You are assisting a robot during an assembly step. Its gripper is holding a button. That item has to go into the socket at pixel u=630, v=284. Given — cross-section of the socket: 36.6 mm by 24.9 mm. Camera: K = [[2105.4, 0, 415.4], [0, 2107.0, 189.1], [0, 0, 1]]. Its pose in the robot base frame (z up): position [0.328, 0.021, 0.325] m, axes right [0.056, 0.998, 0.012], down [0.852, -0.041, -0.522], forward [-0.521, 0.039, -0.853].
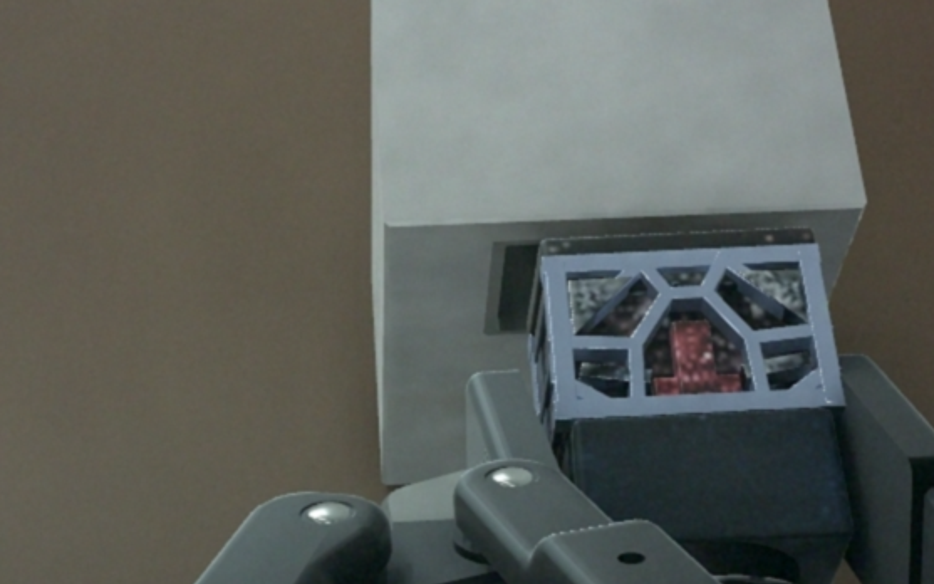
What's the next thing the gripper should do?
Move the button 5.1 mm to the left and 22.5 mm further from the camera. Then slide it straight in.

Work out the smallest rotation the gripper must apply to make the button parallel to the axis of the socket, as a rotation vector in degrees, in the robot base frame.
[0, 1, 0]

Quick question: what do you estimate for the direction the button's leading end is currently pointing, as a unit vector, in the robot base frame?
[-1.00, -0.01, -0.01]

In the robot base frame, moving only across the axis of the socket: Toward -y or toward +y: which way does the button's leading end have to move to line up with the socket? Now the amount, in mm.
-y, 1.3 mm

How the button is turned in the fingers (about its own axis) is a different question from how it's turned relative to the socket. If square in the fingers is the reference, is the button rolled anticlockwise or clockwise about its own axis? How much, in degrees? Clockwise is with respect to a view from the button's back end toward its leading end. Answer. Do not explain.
0°

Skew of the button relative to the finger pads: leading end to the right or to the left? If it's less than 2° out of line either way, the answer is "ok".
ok

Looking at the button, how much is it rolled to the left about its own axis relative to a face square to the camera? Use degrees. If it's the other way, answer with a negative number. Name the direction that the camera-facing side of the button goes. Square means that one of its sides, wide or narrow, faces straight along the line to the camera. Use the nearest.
-11

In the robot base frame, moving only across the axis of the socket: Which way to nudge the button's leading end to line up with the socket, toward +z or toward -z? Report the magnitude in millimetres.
-z, 23.1 mm

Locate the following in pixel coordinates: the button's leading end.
(668, 274)

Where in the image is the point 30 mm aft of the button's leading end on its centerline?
(699, 490)

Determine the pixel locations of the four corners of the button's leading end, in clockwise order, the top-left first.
(537, 235), (819, 223), (788, 310), (525, 322)

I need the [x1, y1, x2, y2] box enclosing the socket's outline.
[496, 233, 774, 330]

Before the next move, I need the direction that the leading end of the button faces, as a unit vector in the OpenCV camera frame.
[-0.06, -0.84, 0.53]

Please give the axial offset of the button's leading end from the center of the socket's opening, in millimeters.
11.4 mm

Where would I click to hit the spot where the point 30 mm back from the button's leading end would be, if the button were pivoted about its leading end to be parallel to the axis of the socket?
(697, 491)

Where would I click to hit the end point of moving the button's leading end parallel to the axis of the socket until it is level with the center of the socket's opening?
(657, 198)

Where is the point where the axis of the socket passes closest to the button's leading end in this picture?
(639, 356)
